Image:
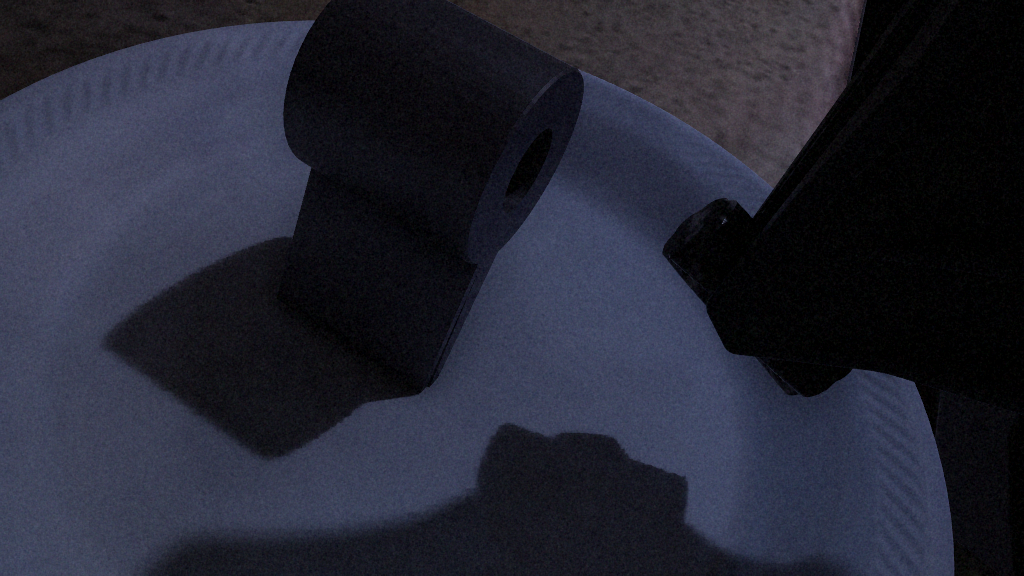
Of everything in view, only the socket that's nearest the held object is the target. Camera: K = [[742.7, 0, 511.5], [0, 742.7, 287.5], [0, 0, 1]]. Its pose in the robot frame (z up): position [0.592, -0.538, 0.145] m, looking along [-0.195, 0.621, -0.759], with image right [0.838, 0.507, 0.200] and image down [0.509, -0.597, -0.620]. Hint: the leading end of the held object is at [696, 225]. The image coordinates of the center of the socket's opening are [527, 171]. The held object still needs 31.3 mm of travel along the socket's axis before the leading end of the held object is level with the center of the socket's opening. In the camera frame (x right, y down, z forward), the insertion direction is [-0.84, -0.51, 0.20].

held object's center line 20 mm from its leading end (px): [764, 303]
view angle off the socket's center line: 75°
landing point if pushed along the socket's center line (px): [547, 143]
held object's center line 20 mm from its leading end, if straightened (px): [798, 282]

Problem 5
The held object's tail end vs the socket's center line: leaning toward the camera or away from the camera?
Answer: away

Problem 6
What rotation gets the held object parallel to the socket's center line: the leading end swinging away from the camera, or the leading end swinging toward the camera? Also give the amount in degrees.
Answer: away, 22°

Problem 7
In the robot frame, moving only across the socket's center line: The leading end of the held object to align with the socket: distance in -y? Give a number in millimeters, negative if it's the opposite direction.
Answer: 6.2

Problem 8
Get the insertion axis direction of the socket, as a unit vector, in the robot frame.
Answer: [-1.00, 0.00, 0.00]

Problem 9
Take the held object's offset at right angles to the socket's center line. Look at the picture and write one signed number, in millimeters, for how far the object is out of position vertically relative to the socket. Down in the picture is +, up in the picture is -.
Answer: -6.3 mm

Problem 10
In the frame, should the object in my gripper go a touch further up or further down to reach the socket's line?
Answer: down

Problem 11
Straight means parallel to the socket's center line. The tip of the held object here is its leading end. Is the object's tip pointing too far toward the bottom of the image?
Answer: No

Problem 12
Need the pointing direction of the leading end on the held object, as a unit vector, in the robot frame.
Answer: [-0.88, -0.06, 0.46]

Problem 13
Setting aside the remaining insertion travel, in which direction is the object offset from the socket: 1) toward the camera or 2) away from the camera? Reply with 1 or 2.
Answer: 2

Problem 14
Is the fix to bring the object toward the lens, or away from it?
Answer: Toward the lens, 2.8 mm.
